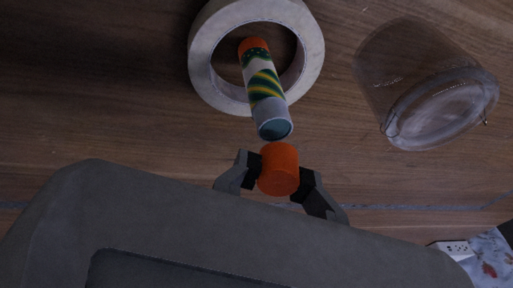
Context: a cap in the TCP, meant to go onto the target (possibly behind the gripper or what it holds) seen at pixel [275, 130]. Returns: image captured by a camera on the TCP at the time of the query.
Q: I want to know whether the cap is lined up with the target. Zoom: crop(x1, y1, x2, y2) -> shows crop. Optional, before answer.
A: crop(220, 80, 340, 200)
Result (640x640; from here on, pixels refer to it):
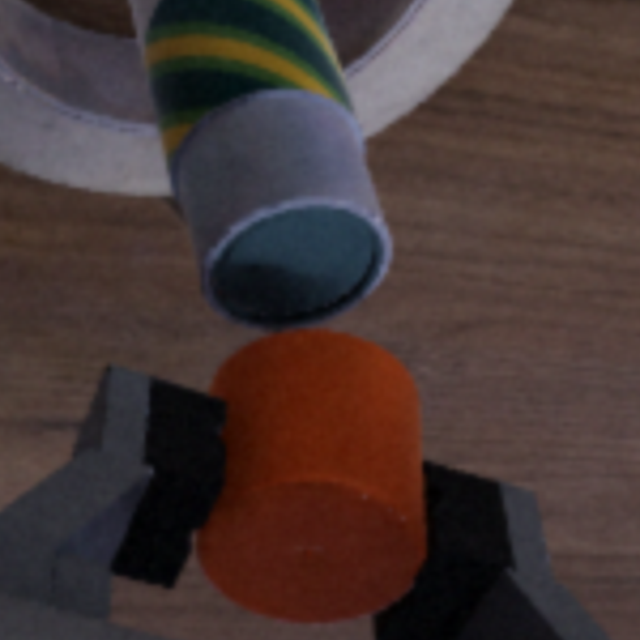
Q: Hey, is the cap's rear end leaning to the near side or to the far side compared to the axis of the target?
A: near side
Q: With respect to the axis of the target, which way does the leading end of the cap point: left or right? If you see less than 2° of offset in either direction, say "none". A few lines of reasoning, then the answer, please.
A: Leading end at (312,406)
20 mm back along its center line: (310,529)
If it were straight, that would be at (349,540)
The difference has a component of 34.6 px left
At about 8.59 px/mm, that's 34.6 / 8.59 = 4.0 mm
Its rear end leans asin(4.0 / 20) = 12° that way, so its leading end points right
Final answer: right
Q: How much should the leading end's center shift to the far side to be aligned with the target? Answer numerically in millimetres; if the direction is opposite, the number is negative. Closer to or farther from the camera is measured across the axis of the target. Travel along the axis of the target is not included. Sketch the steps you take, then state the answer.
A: Leading end at (312,406), target at (296,269)
Gap along the axis ≈ 12.8 mm
Pushed straight on, it lands at (291,329)
Its miss has a component of 55.9 px to the far side
Scale that way ≈ 4.97 px/mm
Offset = 55.9 / 4.97 = 11.2 mm
Final answer: -11.2
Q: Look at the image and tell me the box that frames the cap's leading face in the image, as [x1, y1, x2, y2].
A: [207, 328, 419, 477]
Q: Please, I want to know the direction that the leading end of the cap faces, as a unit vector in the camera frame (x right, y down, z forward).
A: [0.07, -0.68, 0.73]
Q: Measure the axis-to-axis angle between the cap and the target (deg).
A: 15°
